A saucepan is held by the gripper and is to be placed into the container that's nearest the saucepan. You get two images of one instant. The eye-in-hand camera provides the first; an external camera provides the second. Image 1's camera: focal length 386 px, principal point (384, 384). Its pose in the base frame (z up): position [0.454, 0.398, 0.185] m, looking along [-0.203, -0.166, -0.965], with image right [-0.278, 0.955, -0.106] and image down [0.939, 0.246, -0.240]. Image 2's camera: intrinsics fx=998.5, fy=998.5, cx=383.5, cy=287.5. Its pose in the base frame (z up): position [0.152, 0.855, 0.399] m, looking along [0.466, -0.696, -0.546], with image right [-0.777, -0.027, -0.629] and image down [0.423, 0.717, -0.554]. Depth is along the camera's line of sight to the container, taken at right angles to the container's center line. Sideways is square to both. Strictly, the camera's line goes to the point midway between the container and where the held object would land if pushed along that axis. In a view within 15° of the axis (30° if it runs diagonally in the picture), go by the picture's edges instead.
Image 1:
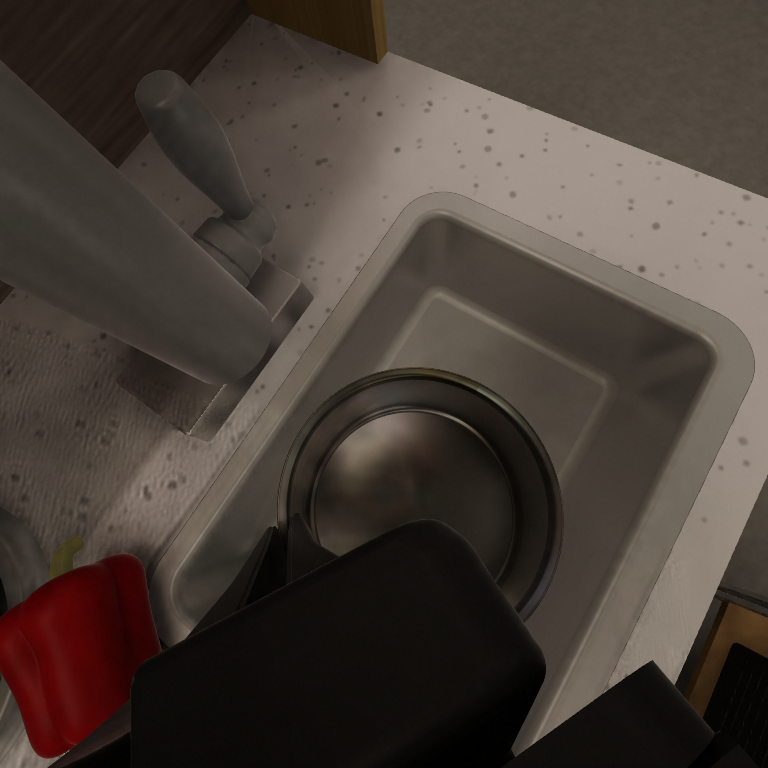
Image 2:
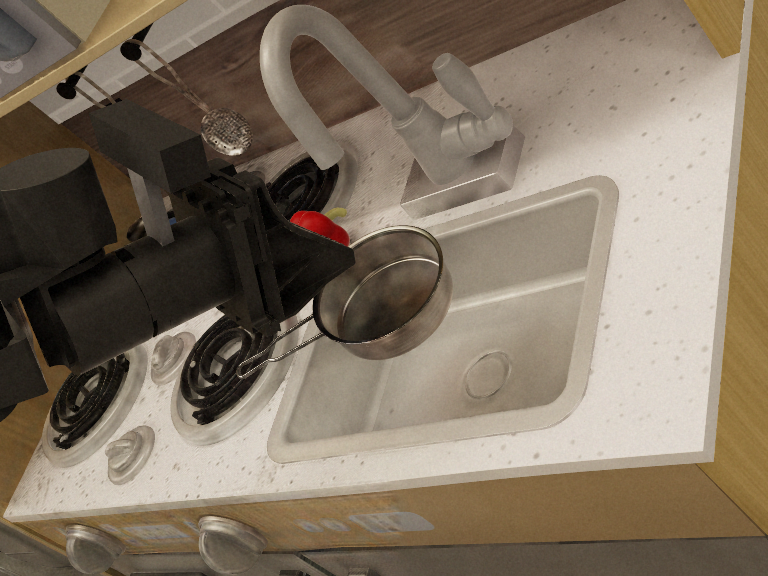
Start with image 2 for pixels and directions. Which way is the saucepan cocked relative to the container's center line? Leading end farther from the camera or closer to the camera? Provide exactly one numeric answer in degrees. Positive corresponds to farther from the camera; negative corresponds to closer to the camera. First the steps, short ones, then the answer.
If it were straight, the saucepan would be seen about 56° from end-on
It's seen about 47° from end-on
Its rear end leans 56 - 47 = 9° closer to the camera, so its leading end points farther from the camera
Answer: 9
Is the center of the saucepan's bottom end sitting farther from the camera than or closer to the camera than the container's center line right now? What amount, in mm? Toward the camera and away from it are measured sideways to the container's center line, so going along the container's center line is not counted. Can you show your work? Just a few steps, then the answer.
Leading end at (396, 308), container at (431, 321)
Gap along the axis ≈ 16.6 mm
Pushed straight in, it lands at (411, 321)
Its miss has a component of 15.1 px farther from the camera
Scale that way ≈ 0.87 px/mm
Offset = 15.1 / 0.87 = 17.4 mm
Answer: farther, 17.4 mm
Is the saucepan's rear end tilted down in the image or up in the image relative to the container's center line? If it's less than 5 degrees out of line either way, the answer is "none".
up
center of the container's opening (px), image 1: (444, 471)
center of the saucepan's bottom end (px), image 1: (413, 504)
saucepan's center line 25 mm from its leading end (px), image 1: (418, 495)
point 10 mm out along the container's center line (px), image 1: (446, 471)
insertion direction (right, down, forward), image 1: [0.11, 0.24, 0.97]
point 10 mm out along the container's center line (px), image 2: (422, 313)
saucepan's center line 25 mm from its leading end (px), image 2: (379, 286)
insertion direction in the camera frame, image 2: [0.63, 0.55, 0.55]
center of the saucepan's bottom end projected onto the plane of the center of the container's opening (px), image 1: (414, 502)
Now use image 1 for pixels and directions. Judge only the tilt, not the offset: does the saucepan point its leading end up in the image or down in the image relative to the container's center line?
down
